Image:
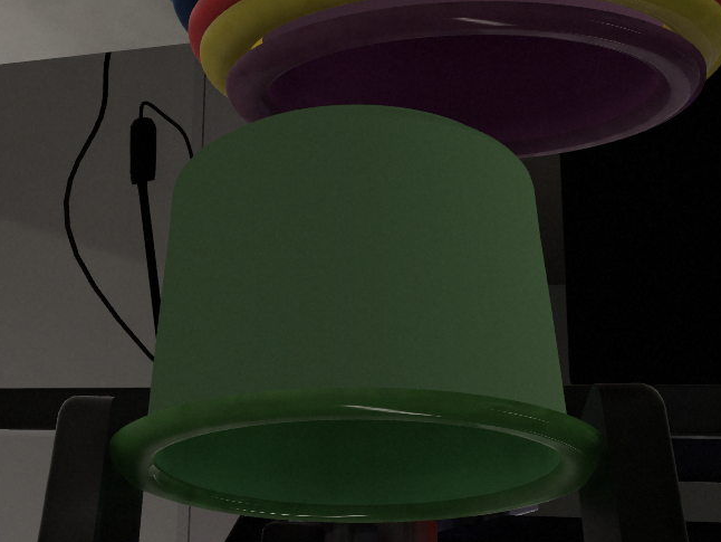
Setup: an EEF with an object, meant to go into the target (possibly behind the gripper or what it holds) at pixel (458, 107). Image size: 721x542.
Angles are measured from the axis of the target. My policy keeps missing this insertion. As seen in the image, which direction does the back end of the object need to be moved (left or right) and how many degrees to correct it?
Left, 2 degrees
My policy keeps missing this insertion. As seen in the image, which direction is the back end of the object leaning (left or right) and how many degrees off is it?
Right, 2 degrees
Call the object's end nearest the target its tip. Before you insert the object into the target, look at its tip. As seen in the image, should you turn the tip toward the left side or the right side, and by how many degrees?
The right side, 2 degrees
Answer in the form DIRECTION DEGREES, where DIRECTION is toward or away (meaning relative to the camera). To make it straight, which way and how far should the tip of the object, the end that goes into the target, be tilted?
toward 14
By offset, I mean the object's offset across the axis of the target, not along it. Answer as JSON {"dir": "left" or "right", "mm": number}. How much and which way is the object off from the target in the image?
{"dir": "left", "mm": 13.6}
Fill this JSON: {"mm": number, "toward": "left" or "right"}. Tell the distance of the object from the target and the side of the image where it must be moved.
{"mm": 13.6, "toward": "right"}
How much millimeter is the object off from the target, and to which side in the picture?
13.6 mm to the left
